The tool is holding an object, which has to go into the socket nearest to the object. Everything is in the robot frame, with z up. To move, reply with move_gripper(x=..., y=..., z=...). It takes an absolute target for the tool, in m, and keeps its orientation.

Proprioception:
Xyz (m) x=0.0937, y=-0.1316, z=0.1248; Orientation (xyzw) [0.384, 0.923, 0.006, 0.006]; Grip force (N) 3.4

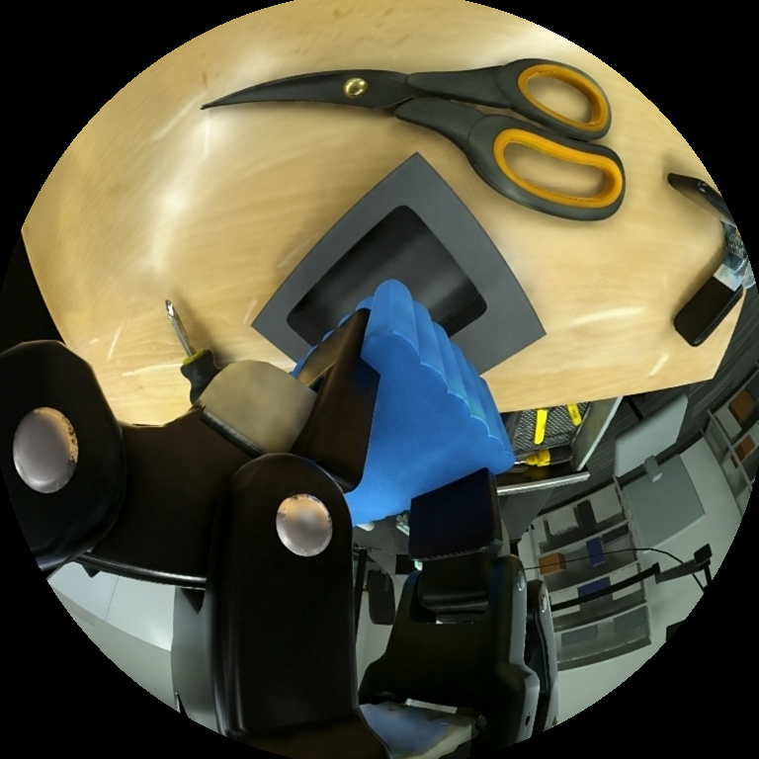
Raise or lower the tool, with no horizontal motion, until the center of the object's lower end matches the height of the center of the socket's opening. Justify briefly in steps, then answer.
Now at x=0.0937, y=-0.1316, z=0.1248
Move by x=0.0000, y=0.0000, z=-0.0303
x: 0.0937 + 0.0000 = 0.0937
y: -0.1316 + 0.0000 = -0.1316
z: 0.1248 - 0.0303 = 0.0945
Answer: move_gripper(x=0.0937, y=-0.1316, z=0.0945)
